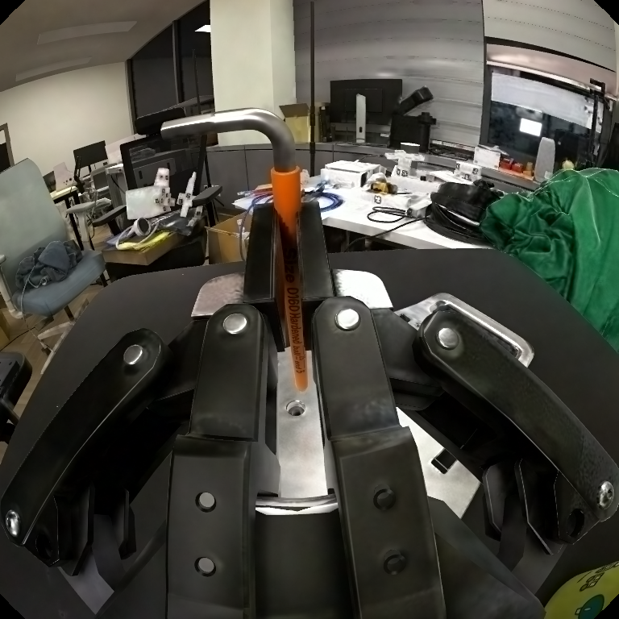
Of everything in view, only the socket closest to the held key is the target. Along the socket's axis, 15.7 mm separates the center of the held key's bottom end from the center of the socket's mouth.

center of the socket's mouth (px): (295, 407)
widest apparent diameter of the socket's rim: 18 px
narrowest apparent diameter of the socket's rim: 14 px
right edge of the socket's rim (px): (304, 407)
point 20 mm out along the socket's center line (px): (293, 390)
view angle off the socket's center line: 34°
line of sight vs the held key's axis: 23°
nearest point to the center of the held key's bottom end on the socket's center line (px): (294, 394)
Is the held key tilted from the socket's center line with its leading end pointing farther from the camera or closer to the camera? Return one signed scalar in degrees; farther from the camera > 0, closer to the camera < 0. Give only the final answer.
+14
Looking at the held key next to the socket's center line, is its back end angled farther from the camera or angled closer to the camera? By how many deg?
closer, 14°
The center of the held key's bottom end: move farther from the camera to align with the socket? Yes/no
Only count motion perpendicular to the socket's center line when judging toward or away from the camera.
no
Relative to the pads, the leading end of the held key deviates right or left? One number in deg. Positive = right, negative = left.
-1
